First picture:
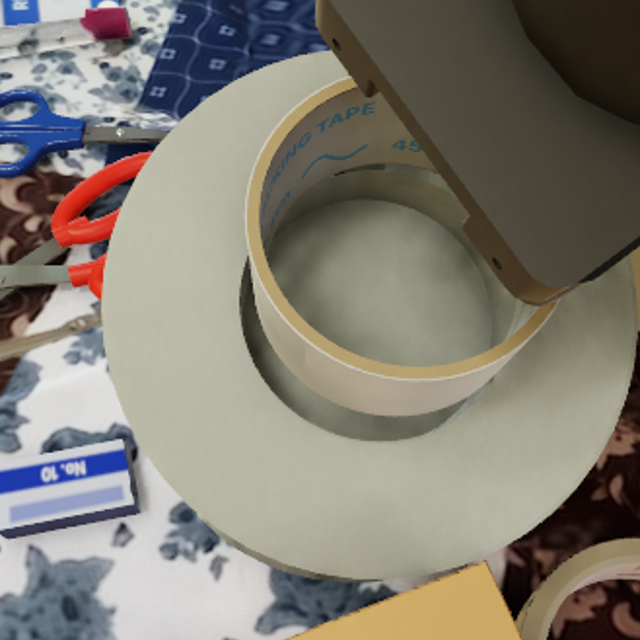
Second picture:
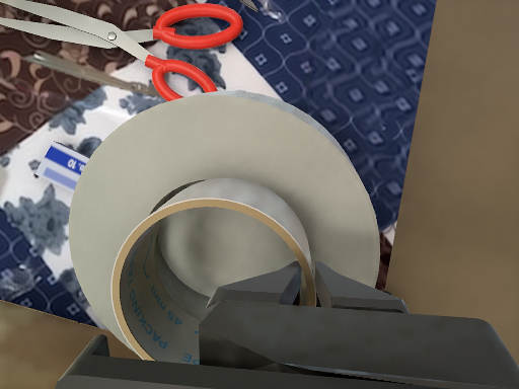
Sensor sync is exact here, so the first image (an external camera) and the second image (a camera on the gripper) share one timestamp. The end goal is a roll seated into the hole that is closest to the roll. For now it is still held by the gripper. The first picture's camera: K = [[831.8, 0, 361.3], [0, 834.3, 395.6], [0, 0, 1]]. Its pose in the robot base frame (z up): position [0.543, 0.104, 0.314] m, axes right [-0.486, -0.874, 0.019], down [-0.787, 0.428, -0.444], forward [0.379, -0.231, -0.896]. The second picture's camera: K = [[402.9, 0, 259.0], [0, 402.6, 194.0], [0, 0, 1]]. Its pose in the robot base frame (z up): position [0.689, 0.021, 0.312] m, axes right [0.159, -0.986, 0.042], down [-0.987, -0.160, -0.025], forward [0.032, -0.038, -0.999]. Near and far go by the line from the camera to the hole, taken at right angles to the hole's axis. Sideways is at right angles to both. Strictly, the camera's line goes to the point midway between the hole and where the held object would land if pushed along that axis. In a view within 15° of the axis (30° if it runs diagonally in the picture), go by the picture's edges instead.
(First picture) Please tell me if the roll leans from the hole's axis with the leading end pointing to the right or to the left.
right
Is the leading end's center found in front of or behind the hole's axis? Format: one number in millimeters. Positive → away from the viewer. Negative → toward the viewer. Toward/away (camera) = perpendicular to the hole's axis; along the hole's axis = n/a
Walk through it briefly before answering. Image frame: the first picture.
The first picture: leading end at [392, 280], hole at [378, 303]
The second picture: leading end at [227, 258], hole at [218, 256]
Let g be the gap along the axis, d the offset away from the first picture's camera, and s the offset to the right in the first picture
s ≈ 0.3 mm
In the first picture it looks 8.0 mm out along the axis: 0.26 g + 0.97 d = 8.0
In the second picture it looks -1.1 mm out along the axis: 0.47 g - 0.66 d + 0.58 s = -1.1
Solving: g = 6.4 mm, d = 6.5 mm
So: 6.5
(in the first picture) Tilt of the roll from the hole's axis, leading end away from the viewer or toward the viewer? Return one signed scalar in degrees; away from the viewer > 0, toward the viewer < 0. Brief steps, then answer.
Leading end at [392, 280]
30 mm back along its center line: [405, 241]
If it were straight, that would be at [408, 251]
The difference has a component of 7.4 px away from the viewer
At about 3.63 px/mm, that's 7.4 / 3.63 = 2.0 mm
Its back end leans asin(2.0 / 30) = 4° that way, so its leading end points toward the viewer
So: -4
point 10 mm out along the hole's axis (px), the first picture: [383, 295]
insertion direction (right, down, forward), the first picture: [-0.10, 0.12, 0.99]
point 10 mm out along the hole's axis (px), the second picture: [214, 265]
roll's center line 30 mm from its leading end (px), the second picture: [218, 283]
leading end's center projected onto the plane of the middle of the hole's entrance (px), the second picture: [230, 253]
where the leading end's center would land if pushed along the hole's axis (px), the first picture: [389, 285]
